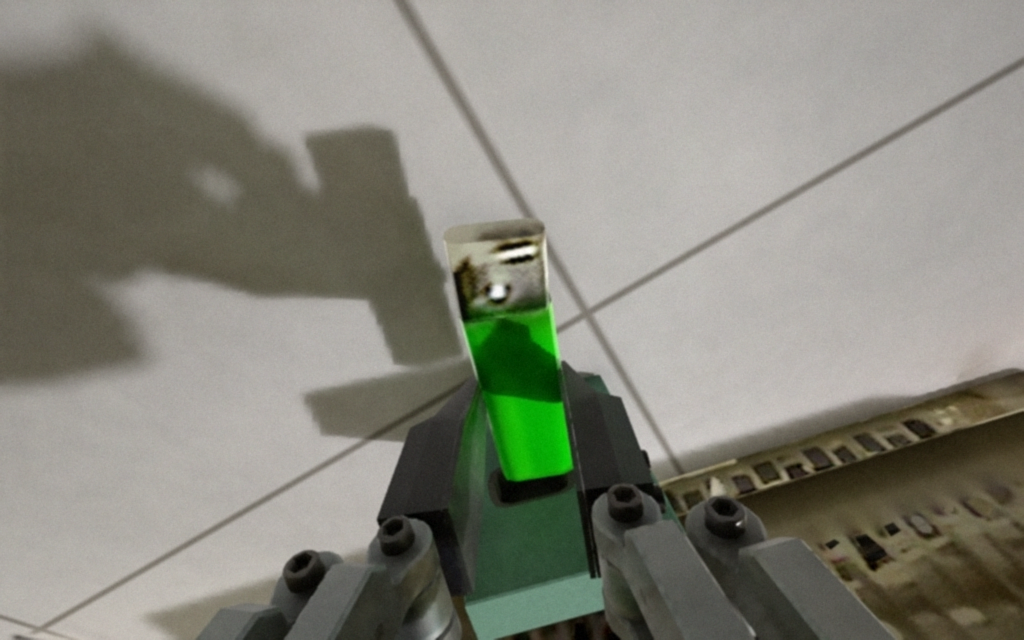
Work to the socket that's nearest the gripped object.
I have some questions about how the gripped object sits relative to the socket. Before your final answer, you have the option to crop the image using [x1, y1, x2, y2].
[310, 180, 740, 610]
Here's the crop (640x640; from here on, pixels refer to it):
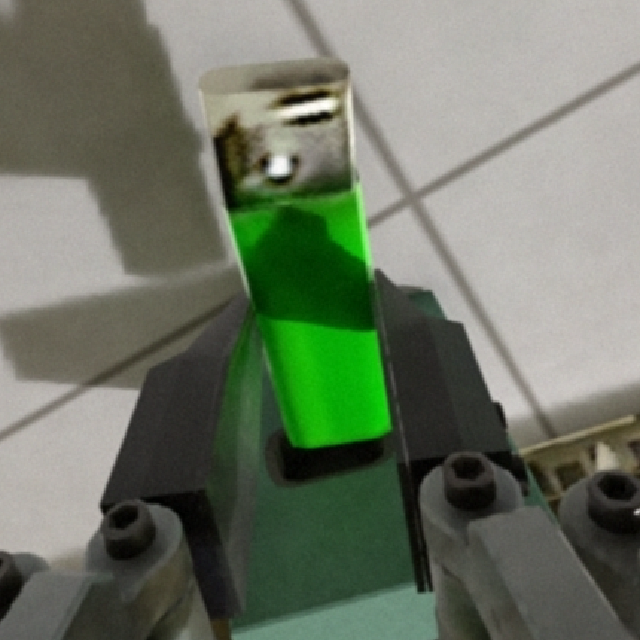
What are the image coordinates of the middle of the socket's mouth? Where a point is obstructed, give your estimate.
[328, 446]
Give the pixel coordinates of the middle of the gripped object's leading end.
[339, 419]
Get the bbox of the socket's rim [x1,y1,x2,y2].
[274, 413, 384, 481]
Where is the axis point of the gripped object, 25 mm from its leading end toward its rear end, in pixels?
[322, 336]
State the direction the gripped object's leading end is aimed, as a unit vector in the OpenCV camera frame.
[0.16, 0.82, 0.54]
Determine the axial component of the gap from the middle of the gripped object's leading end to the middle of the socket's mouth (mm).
12.1
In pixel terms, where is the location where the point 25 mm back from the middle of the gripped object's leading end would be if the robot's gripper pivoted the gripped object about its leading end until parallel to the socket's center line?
[324, 336]
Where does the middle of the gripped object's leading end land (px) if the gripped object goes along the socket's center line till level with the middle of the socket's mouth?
[345, 455]
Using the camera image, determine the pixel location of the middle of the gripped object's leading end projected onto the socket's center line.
[322, 411]
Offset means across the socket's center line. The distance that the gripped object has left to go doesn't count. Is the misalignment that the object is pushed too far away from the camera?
No
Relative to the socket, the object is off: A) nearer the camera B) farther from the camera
A
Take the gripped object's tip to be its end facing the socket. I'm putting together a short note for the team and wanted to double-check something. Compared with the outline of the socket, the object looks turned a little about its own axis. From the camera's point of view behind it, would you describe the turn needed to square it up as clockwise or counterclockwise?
Counterclockwise
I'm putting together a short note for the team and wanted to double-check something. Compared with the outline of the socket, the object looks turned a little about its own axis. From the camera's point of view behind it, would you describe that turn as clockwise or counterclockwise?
Clockwise
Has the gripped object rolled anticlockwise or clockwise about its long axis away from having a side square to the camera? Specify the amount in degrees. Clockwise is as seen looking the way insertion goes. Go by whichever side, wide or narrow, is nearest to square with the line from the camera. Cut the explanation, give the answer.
3° clockwise
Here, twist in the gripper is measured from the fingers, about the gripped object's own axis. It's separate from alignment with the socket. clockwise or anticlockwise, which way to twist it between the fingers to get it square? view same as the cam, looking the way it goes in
clockwise
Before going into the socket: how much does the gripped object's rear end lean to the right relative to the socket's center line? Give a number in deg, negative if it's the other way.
-1
